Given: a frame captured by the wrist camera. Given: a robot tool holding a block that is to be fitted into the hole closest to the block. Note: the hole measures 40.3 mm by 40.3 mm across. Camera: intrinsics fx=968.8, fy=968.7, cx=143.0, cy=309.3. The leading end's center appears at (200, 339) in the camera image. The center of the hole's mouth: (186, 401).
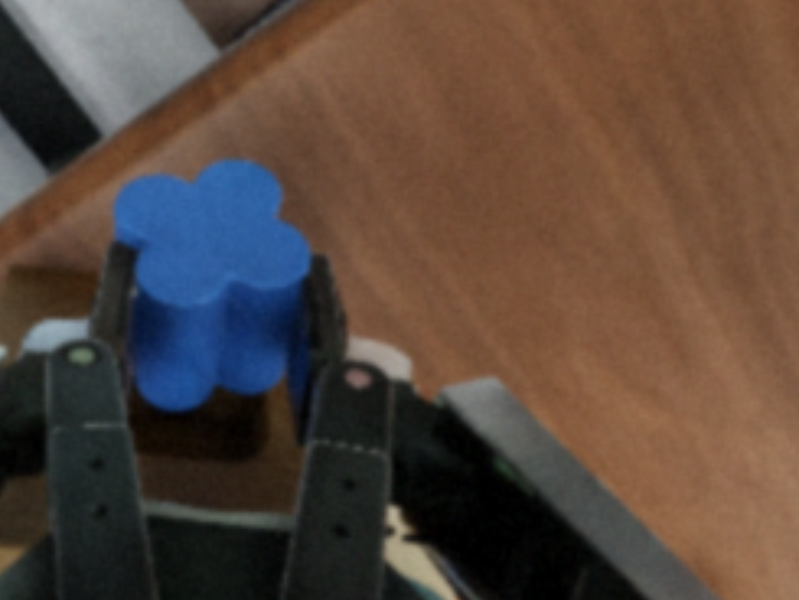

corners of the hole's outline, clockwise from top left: (112, 345), (266, 358), (271, 466), (94, 450)
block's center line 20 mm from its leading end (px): (204, 287)
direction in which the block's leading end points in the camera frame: [-0.01, 0.59, 0.81]
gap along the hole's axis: 19.0 mm
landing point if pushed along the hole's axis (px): (193, 402)

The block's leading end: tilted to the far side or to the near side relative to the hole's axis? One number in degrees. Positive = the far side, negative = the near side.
19

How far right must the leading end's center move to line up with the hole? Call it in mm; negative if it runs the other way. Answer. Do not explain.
-1.8

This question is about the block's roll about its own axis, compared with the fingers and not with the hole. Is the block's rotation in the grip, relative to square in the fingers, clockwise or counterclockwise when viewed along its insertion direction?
Counterclockwise

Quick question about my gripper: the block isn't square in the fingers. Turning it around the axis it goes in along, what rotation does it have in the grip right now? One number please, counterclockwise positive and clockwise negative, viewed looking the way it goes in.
20°

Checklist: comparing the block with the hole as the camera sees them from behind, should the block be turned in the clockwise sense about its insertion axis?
Yes

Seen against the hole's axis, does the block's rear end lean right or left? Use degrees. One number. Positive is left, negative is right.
0

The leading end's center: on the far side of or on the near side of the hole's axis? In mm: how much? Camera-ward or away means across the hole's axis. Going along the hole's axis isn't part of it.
0.1 mm to the near side

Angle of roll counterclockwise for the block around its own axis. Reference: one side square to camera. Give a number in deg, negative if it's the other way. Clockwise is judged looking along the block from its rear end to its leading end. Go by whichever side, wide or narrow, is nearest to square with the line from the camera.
22
